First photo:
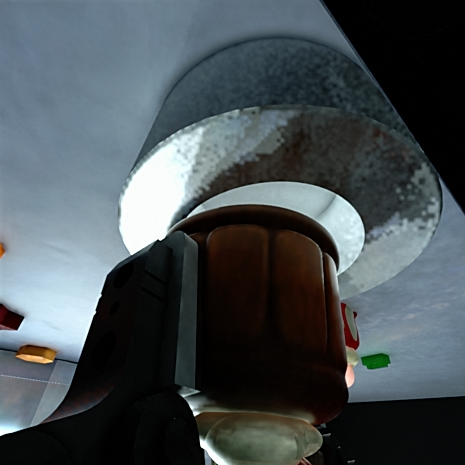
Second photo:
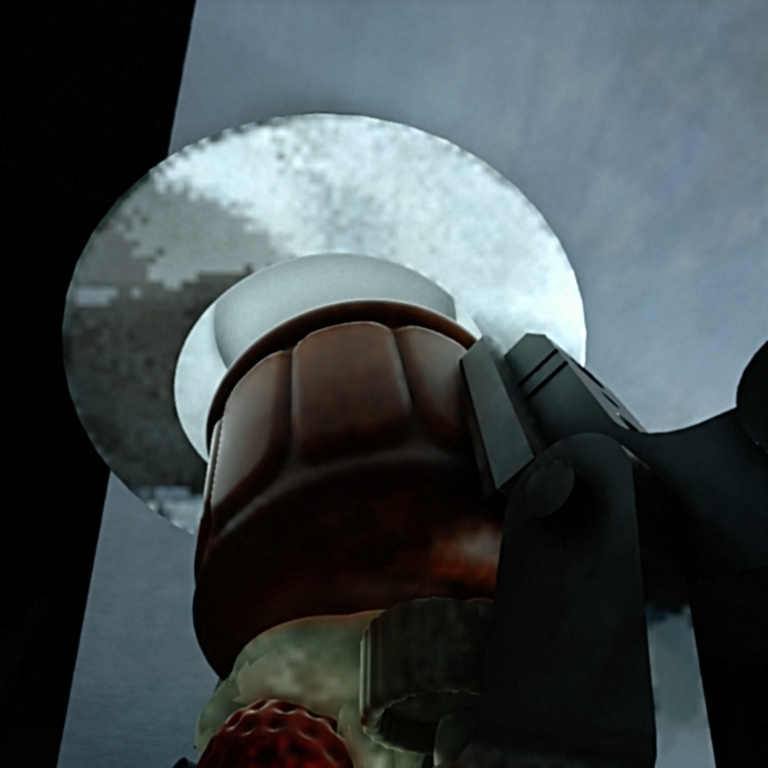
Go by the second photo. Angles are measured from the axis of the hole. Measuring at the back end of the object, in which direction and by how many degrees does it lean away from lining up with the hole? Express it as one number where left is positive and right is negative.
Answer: -2.1°
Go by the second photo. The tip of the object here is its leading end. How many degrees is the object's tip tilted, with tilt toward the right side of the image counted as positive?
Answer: -2.1°
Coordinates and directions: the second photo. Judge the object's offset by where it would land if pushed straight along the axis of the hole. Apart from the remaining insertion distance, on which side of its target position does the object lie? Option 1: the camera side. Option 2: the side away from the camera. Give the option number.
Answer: 2
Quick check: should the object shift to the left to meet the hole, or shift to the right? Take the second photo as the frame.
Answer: It should shift to the left.
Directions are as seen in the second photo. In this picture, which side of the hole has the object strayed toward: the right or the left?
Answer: It has strayed toward the right.
